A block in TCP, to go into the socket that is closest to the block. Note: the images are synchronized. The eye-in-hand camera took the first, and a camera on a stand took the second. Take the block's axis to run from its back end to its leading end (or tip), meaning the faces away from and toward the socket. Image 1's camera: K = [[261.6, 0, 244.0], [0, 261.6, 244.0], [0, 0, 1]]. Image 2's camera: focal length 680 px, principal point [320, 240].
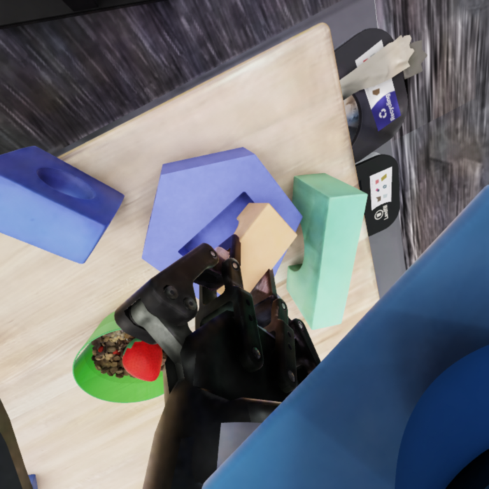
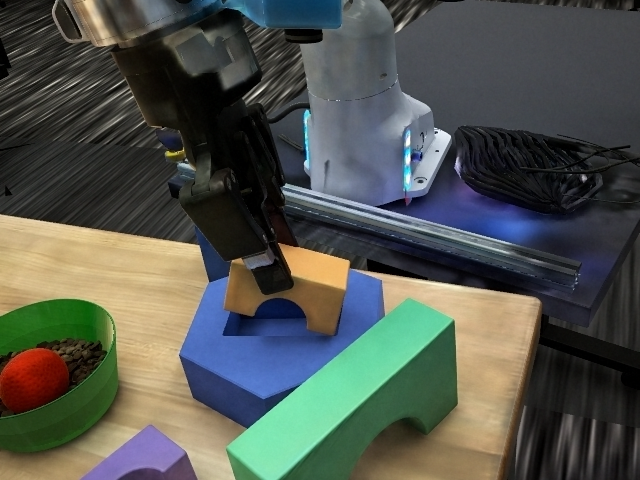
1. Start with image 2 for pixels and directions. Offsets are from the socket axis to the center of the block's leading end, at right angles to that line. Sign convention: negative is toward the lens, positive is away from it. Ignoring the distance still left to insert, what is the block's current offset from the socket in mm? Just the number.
-9
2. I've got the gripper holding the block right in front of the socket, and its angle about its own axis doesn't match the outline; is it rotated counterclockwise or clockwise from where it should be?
It's rotated 2.2° counterclockwise from where it should be.
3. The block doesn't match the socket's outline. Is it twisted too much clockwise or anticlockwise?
anticlockwise
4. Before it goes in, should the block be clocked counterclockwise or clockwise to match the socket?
clockwise
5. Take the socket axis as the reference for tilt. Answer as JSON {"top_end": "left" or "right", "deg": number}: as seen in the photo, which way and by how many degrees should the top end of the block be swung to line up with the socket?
{"top_end": "left", "deg": 20.6}
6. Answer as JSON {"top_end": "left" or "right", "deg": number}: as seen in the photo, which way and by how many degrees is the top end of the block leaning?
{"top_end": "right", "deg": 20.6}
